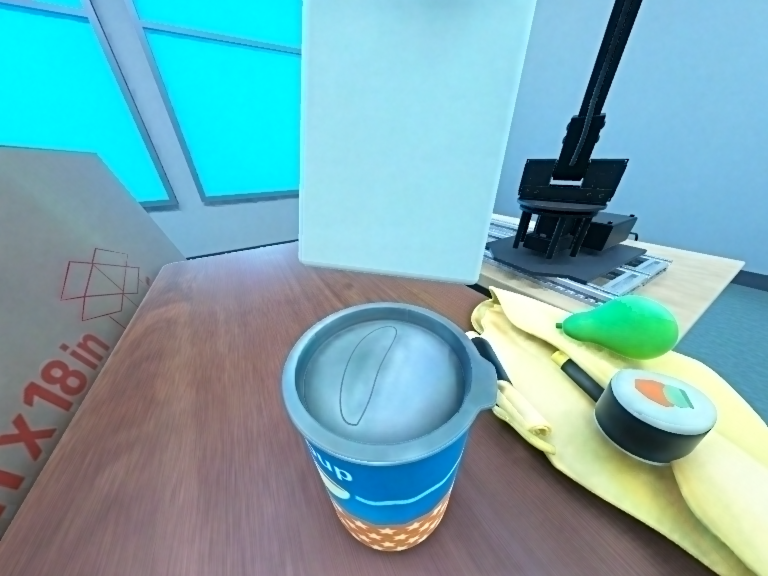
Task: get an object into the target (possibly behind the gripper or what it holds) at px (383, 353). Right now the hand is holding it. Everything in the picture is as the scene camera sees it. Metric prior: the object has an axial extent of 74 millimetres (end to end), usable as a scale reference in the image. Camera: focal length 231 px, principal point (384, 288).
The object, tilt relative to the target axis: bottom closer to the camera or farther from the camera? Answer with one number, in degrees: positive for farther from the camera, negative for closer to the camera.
1

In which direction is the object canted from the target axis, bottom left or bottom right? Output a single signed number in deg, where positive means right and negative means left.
-7

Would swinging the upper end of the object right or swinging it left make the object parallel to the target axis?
Left
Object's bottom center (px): (390, 248)
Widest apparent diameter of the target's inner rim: 176 px
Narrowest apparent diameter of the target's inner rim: 136 px
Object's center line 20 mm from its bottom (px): (400, 162)
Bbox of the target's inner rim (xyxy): [295, 306, 471, 443]
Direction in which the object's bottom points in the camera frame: [-0.09, 0.86, 0.49]
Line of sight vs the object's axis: 70 degrees
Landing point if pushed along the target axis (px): (391, 354)
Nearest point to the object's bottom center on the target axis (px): (379, 247)
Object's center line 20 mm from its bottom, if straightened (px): (390, 162)
